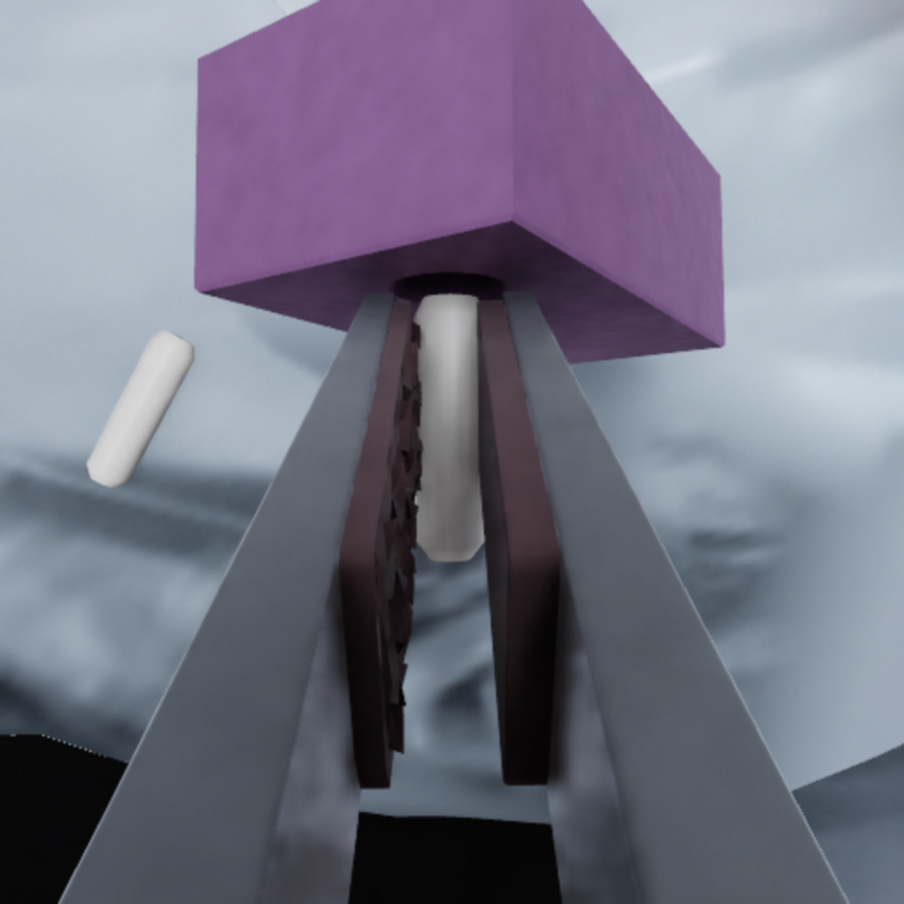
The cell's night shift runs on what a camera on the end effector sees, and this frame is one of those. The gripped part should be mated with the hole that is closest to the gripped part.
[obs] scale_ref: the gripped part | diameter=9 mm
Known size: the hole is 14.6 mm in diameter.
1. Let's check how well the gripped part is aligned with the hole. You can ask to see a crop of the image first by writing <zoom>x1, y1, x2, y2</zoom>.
<zoom>310, 210, 640, 540</zoom>
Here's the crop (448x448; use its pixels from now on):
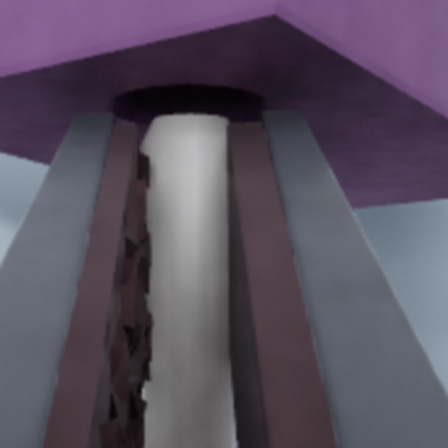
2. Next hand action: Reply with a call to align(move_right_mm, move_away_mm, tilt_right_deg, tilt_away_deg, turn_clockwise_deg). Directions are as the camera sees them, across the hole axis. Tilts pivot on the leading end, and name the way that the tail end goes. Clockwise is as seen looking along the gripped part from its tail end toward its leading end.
align(-0.2, 0.0, 0, -7, 0)
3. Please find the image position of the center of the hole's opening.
(188, 107)
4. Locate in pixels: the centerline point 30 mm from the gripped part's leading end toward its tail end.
(190, 442)
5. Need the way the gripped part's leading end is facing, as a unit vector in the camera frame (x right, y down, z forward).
[0.00, -1.00, -0.05]
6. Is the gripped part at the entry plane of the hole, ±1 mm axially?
yes
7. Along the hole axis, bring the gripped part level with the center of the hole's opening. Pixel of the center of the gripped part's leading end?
(190, 107)
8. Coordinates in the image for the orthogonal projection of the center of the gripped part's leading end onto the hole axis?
(188, 114)
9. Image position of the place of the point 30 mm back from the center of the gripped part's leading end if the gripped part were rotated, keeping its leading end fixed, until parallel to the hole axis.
(192, 446)
